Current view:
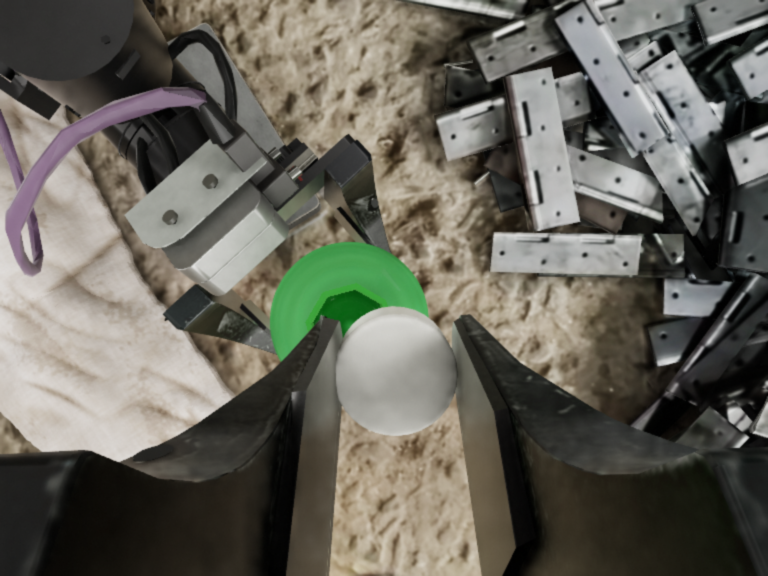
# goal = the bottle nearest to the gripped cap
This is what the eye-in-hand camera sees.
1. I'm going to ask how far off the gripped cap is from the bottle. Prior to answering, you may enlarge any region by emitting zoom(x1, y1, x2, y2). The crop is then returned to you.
zoom(200, 200, 520, 520)
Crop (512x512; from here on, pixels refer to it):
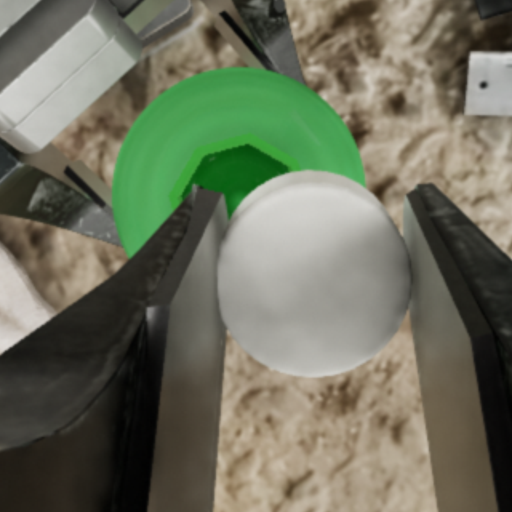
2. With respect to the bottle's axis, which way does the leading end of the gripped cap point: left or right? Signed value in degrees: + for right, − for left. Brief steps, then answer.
Leading end at (310, 259)
10 mm back along its center line: (312, 273)
If it were straight, that would be at (315, 264)
The difference has a component of 3.1 px left
At about 6.44 px/mm, that's 3.1 / 6.44 = 0.5 mm
Its back end leans asin(0.5 / 10) = 3° that way, so its leading end points right
Answer: 3
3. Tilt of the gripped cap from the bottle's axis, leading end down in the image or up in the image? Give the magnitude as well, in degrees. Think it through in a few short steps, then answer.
Leading end at (310, 259)
10 mm back along its center line: (312, 273)
If it were straight, that would be at (315, 264)
The difference has a component of 9.2 px down in the image
At about 6.49 px/mm, that's 9.2 / 6.49 = 1.4 mm
Its back end leans asin(1.4 / 10) = 8° that way, so its leading end points up in the image
Answer: up, 8°
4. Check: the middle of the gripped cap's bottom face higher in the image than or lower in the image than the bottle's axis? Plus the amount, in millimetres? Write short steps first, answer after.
Leading end at (310, 259), bottle at (240, 204)
Gap along the axis ≈ 5.9 mm
Pushed straight on, it lands at (308, 255)
Its miss has a component of 52.0 px down in the image
Scale that way ≈ 5.83 px/mm
Offset = 52.0 / 5.83 = 8.9 mm
Answer: lower, 8.9 mm
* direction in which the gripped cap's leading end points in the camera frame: [-0.01, -0.10, 0.99]
